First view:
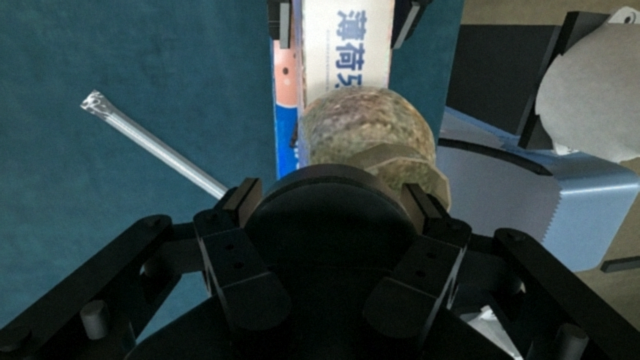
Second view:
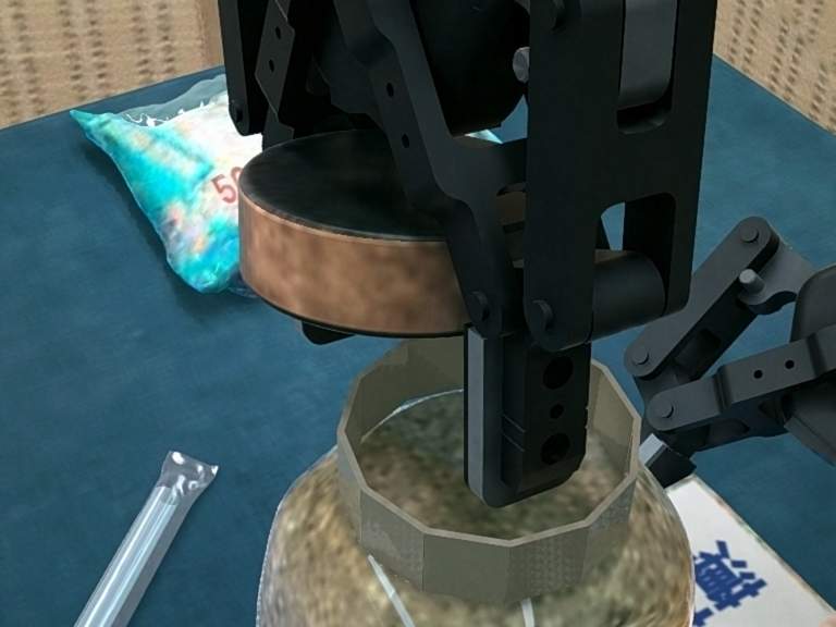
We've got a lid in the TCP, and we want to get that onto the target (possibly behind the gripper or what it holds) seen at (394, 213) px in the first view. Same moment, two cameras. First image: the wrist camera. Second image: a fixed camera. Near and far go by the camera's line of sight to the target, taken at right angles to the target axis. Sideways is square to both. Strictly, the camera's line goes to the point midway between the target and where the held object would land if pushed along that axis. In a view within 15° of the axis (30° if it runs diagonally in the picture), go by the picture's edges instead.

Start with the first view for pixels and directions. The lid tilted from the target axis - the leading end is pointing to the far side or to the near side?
Far side

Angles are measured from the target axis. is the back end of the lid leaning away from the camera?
no

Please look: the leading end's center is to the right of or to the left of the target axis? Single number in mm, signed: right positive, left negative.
-30.5

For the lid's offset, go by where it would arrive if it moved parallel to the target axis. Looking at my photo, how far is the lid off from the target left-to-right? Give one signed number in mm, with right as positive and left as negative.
-30.5 mm

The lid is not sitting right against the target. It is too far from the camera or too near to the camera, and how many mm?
Too near to the camera, by 15.9 mm.

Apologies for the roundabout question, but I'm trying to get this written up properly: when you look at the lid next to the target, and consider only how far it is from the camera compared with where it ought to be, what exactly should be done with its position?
Move it farther from the camera

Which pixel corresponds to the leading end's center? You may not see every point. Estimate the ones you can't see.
(329, 238)

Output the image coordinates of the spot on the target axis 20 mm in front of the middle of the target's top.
(413, 239)

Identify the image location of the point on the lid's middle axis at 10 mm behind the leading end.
(329, 251)

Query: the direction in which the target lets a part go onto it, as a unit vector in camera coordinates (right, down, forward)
[-0.19, -0.45, 0.87]

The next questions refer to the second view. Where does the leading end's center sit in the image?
(402, 270)

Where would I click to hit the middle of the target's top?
(490, 424)

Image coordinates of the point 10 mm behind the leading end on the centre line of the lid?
(404, 224)

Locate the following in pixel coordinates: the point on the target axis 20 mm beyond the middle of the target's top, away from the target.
(496, 348)

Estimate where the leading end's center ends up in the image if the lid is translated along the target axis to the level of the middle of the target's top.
(401, 321)

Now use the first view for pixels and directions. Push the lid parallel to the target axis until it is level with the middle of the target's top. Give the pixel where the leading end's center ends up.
(323, 220)

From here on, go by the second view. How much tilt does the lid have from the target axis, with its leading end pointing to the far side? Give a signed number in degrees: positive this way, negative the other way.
-16.3

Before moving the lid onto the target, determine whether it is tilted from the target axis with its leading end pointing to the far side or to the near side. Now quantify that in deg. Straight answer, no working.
16.3° to the near side
